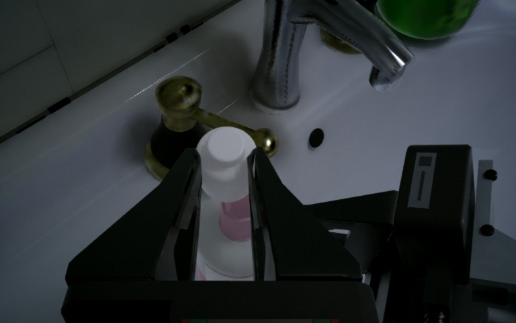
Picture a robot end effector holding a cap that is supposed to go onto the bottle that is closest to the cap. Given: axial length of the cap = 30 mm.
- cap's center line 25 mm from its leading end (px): (226, 149)
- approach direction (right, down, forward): [-0.07, 0.52, 0.85]
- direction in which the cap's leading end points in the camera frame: [-0.04, 0.41, 0.91]
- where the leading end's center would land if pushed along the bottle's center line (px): (227, 187)
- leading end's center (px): (227, 175)
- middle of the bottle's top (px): (241, 203)
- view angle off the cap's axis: 23°
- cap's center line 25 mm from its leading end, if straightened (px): (228, 142)
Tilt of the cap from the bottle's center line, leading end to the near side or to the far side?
far side
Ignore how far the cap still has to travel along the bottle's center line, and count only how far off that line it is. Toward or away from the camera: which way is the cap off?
Away from the camera
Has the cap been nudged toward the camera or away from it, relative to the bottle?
Away from it
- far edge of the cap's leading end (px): (229, 150)
